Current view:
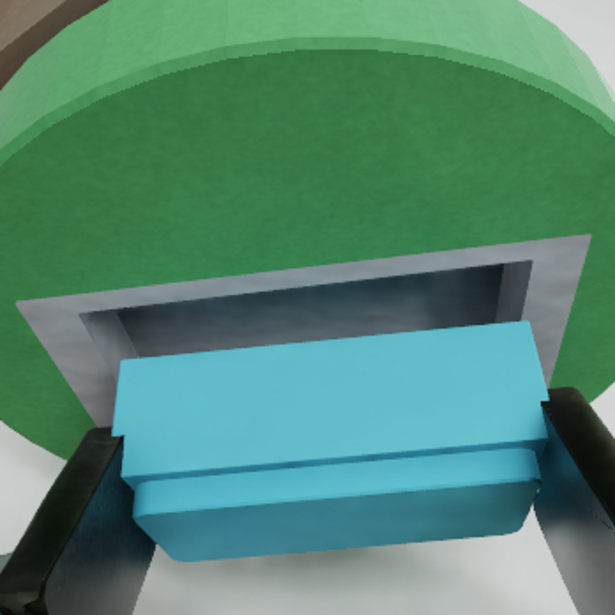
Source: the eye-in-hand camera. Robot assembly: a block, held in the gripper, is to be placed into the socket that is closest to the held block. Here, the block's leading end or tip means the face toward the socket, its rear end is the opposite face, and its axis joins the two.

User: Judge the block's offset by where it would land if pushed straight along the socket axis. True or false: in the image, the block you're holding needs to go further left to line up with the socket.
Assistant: True

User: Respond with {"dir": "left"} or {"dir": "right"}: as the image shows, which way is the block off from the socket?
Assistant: {"dir": "right"}

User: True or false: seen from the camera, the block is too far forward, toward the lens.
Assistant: False

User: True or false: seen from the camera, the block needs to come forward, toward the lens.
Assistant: True

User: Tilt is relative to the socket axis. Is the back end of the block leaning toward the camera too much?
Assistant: No

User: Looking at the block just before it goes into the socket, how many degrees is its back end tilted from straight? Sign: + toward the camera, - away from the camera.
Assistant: -5°

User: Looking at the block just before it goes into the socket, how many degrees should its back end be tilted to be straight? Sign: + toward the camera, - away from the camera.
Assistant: +5°
